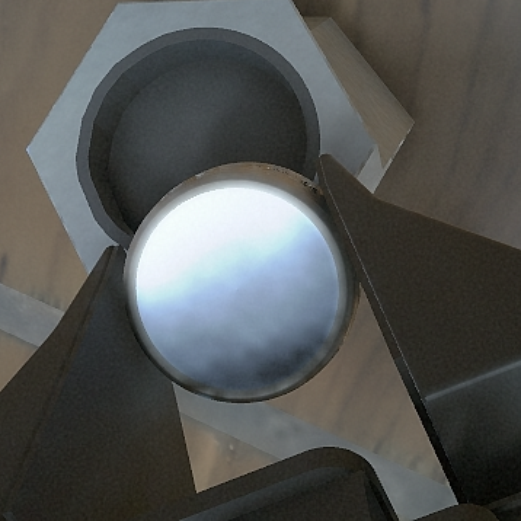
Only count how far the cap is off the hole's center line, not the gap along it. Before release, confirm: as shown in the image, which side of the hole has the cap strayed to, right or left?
Right

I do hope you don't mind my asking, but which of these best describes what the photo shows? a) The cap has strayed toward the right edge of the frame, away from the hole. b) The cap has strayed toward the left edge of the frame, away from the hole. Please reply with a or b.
a

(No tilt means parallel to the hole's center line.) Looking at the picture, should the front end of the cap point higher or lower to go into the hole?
lower

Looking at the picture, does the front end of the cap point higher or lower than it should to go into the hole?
higher

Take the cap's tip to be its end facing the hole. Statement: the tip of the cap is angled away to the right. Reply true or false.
false

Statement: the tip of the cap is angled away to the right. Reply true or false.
false

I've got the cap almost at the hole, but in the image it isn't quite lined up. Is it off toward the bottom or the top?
bottom

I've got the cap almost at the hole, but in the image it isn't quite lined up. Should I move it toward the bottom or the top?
top

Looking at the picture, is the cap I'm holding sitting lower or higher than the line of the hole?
lower
